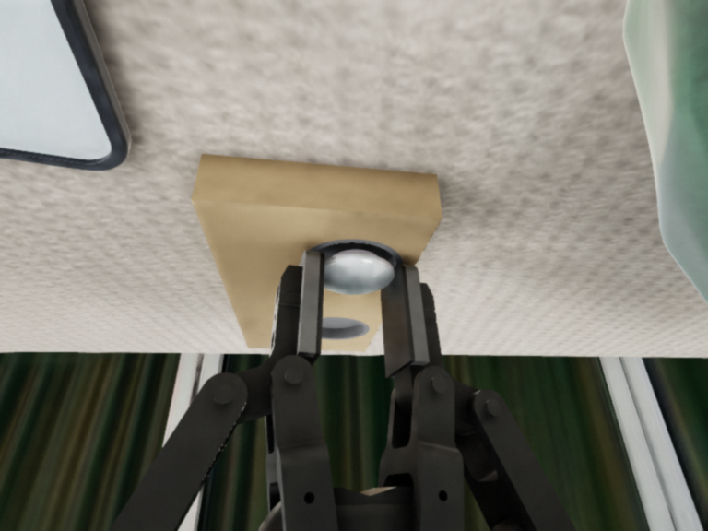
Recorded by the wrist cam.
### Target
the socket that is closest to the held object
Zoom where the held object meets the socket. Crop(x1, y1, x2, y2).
crop(270, 160, 430, 320)
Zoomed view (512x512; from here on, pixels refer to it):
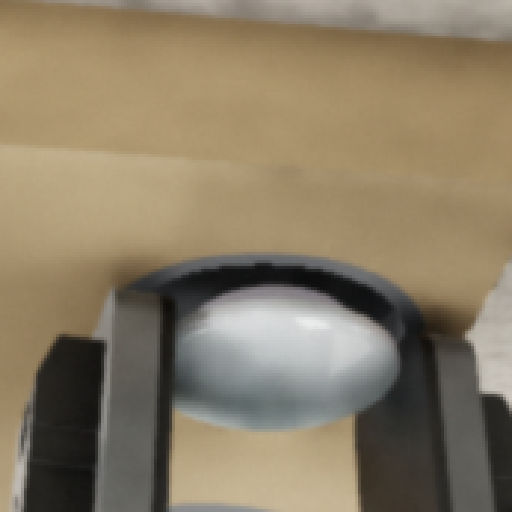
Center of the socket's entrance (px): (262,337)
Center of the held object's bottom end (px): (271,328)
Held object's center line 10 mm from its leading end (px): (273,404)
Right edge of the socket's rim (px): (403,337)
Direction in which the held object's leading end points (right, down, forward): [-0.02, -0.87, 0.49]

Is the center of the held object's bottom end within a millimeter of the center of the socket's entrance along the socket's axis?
Yes
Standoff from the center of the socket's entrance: 0.5 mm
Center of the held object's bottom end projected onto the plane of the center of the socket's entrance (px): (271,324)

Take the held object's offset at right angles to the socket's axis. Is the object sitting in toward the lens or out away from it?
in

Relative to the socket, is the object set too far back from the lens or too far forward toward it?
Too far forward toward the lens, 3.2 mm.

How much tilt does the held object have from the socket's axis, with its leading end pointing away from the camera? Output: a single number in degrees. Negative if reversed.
2

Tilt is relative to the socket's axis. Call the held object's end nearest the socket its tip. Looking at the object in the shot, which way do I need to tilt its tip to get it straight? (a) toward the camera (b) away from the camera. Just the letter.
a
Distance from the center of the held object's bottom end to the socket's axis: 3.4 mm
